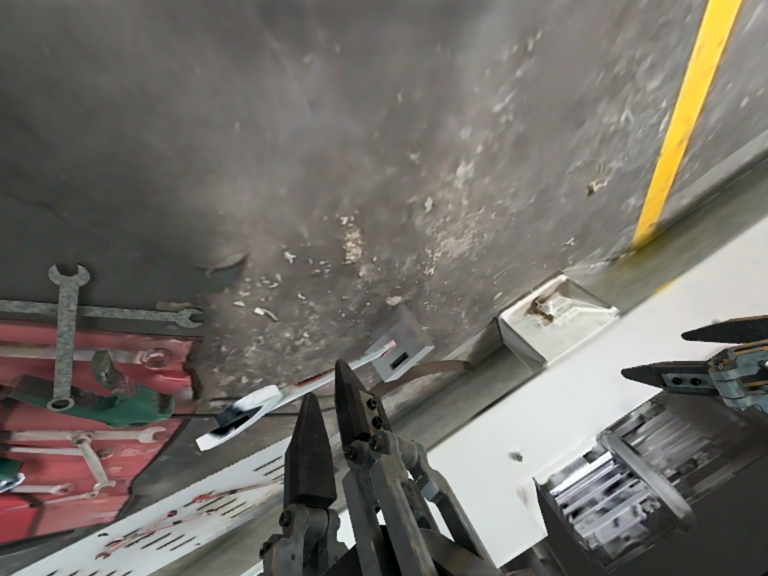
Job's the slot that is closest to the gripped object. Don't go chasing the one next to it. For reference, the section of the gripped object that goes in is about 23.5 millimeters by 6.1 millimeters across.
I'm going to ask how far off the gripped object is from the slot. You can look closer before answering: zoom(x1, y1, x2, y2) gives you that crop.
zoom(310, 280, 420, 390)
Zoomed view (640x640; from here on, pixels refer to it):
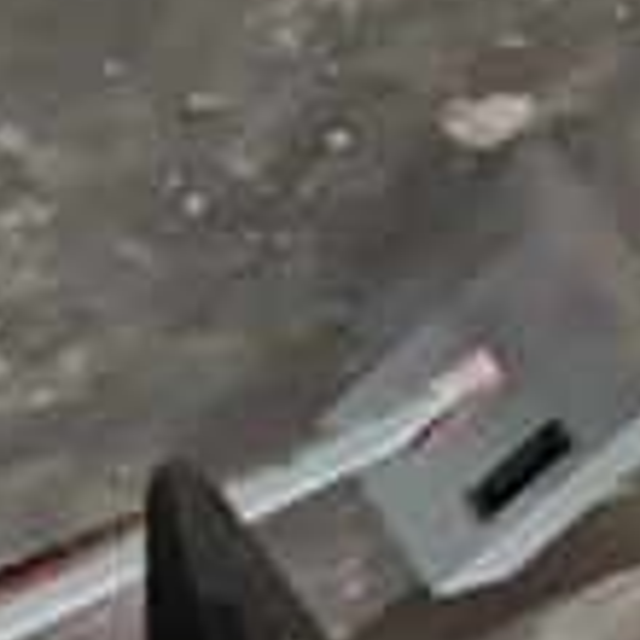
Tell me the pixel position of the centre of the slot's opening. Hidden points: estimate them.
[518, 471]
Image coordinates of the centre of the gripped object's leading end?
[462, 395]
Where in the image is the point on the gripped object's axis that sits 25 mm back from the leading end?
[422, 414]
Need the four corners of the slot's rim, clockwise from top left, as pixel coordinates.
[468, 493], [550, 421], [569, 448], [486, 520]
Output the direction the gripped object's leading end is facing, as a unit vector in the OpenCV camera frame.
[0.30, 0.08, 0.95]
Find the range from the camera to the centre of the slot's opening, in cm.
34.5 cm
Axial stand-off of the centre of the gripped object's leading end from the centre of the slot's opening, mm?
Unclear from this far: probably 7 to 42 mm. A closer look would settle it.
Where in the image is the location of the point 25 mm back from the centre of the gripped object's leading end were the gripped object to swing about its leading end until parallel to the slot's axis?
[403, 396]
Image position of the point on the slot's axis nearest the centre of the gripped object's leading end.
[446, 480]
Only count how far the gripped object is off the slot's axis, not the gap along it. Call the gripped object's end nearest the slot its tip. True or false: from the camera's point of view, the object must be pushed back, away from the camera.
True
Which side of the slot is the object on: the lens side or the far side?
the lens side
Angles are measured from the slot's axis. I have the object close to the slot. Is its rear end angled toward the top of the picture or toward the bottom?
Bottom
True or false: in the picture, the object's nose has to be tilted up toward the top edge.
False
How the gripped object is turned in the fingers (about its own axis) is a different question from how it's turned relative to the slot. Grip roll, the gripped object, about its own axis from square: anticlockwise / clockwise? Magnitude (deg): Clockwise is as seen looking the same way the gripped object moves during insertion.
5 deg clockwise
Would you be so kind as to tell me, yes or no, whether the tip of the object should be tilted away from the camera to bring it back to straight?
No
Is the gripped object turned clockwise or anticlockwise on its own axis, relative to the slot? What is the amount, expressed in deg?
0 deg
